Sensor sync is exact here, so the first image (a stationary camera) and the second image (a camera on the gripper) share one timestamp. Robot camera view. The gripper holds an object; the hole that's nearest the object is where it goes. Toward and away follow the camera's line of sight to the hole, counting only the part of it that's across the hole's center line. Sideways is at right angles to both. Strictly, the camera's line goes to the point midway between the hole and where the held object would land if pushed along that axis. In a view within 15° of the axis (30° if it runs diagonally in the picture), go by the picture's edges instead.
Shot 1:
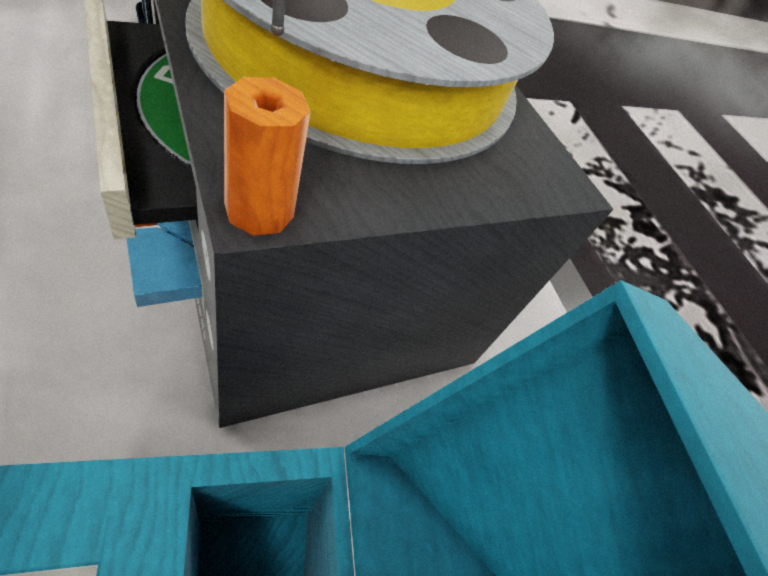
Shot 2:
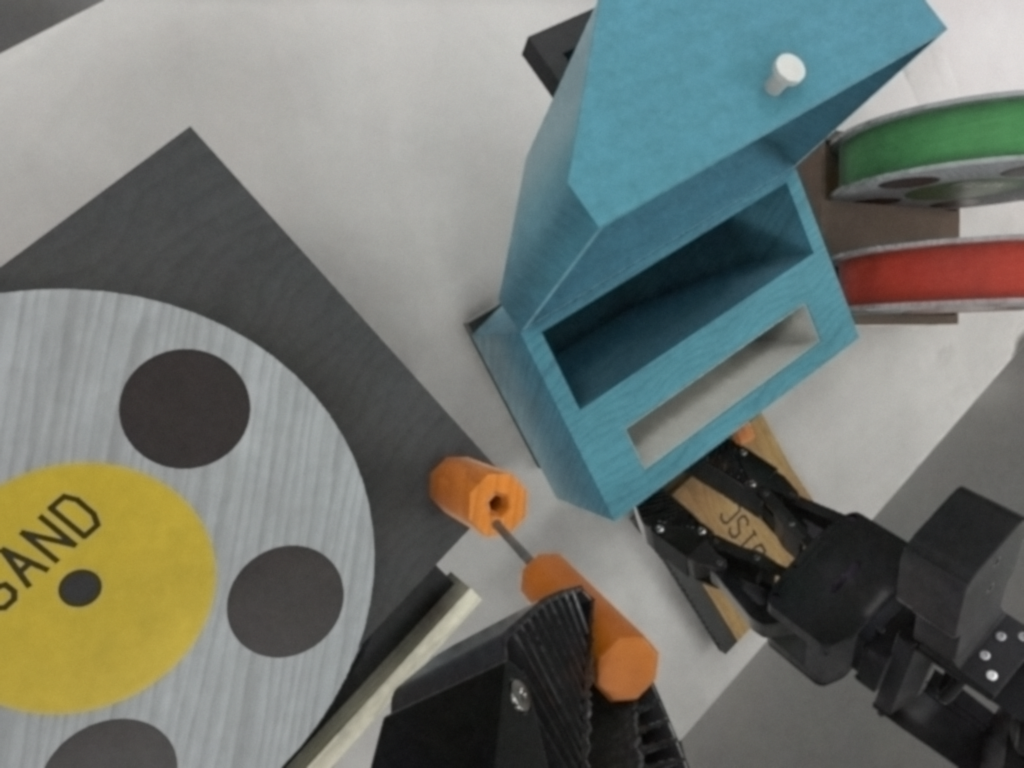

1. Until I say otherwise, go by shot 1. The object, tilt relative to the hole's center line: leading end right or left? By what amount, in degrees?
1° right

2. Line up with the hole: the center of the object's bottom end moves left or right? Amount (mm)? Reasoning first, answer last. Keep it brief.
Leading end at (277,35), hole at (268,100)
Gap along the axis ≈ 14.5 mm
Pushed straight in, it lands at (272,85)
Its miss has a component of 3.3 px right
Scale that way ≈ 3.67 px/mm
Offset = 3.3 / 3.67 = 0.9 mm
=> 0.9 mm left

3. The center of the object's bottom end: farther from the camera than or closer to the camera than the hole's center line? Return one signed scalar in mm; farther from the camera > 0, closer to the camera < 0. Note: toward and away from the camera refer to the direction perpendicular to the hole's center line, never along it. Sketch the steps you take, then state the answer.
Shot 1: leading end at (277,35), hole at (268,100)
Shot 2: leading end at (495,523), hole at (498,504)
Let g be the gap along the axis, d the offset away from shot 1's camera, and s the offset to the right in shot 1
s ≈ 0.9 mm
In shot 1 it looks 16.3 mm out along the axis: 0.83 g + 0.56 d = 16.3
In shot 2 it looks 5.8 mm across the axis (down is positive): 0.82 d - 0.58 s = 5.8
Solving: g = 14.4 mm, d = 7.7 mm
=> +7.7

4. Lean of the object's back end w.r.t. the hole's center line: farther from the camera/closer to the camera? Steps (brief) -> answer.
If it were straight, the object would be seen about 62° from end-on
It's seen about 70° from end-on
Its back end leans 70 - 62 = 8° farther from the camera, so its leading end points closer to the camera
=> Farther

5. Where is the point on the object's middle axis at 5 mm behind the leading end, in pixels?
(278,15)

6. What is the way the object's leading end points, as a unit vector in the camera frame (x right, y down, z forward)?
[-0.22, 0.68, 0.70]

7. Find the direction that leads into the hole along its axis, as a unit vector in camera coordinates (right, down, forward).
[-0.26, 0.57, 0.78]

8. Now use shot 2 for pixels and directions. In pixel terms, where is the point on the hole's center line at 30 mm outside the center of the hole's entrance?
(536,523)

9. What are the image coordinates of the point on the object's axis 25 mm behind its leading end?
(518,548)

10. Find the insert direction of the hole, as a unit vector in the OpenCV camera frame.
[-0.41, -0.04, 0.91]

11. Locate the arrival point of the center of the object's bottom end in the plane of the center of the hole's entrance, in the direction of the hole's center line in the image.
(479,514)

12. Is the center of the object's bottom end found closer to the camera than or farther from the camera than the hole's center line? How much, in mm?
5.0 mm closer

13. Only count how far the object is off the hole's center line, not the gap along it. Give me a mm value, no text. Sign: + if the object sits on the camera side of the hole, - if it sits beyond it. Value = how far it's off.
5.0
